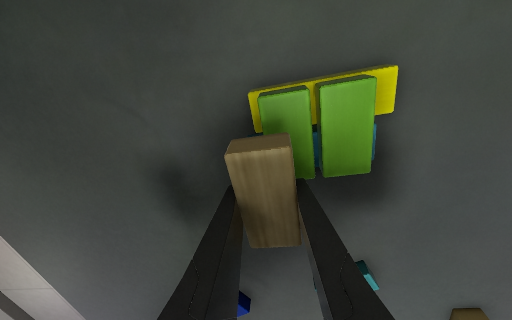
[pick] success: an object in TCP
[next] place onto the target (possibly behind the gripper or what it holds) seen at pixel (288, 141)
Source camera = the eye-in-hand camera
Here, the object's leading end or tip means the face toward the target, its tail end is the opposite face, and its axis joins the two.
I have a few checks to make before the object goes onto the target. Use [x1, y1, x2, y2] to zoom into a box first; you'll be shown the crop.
[170, 40, 420, 290]
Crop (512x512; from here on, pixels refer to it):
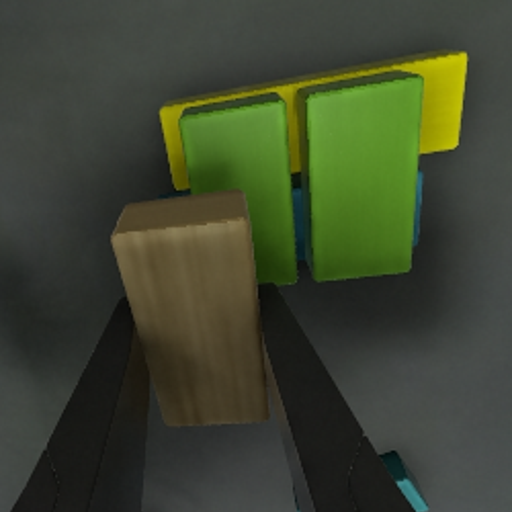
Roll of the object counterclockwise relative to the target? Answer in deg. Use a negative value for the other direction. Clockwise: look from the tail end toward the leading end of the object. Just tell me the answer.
0
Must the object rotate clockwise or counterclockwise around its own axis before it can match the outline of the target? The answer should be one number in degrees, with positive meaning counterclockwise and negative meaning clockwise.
0
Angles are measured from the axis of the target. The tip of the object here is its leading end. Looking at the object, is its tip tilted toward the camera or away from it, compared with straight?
toward
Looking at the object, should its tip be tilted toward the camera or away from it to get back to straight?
away
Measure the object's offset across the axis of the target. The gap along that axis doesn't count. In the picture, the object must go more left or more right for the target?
More right
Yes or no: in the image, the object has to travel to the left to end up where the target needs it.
No
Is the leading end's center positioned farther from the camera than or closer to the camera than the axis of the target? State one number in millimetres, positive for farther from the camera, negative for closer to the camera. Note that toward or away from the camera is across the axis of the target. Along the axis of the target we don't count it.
+13.1
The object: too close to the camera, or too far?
Too far
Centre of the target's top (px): [242, 208]
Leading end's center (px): [201, 297]
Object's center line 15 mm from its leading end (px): [200, 339]
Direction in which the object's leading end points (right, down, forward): [0.08, -0.50, 0.86]
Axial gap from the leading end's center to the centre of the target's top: 25.1 mm
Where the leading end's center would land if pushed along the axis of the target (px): [204, 250]
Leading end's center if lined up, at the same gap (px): [248, 249]
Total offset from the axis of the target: 17.3 mm
